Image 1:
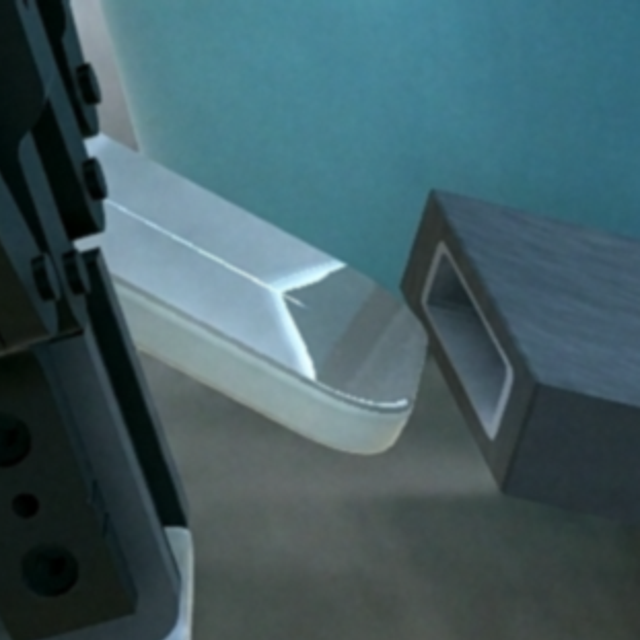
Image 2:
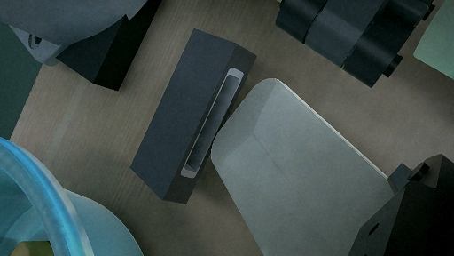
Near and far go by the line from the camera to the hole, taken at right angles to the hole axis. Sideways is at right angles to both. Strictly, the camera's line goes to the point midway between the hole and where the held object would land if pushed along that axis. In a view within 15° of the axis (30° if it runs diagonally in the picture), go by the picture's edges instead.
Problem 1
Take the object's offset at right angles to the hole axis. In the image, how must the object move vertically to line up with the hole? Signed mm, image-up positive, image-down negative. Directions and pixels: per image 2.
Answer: -11 mm
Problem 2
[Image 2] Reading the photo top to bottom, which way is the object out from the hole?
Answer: Toward the top
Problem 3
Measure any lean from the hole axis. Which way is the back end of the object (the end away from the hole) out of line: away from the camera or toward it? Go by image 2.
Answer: Toward it
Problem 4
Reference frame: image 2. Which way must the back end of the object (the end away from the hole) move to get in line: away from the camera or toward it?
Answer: Away from the camera
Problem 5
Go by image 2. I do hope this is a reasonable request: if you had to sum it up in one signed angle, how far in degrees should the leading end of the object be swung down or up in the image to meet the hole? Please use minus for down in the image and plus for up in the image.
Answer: -14°
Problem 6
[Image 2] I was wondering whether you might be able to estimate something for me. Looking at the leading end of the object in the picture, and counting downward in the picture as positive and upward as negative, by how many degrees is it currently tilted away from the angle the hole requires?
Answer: -14°
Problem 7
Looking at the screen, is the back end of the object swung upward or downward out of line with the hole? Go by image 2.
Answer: downward
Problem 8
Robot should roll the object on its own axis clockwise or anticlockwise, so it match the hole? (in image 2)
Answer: anticlockwise
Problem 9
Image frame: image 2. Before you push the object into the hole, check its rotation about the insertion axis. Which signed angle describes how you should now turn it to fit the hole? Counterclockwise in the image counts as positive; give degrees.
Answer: +5°
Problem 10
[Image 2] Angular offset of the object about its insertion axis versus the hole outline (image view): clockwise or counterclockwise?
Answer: clockwise
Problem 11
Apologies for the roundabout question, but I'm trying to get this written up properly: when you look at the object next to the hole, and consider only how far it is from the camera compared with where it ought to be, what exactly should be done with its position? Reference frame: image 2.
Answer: Move it closer to the camera
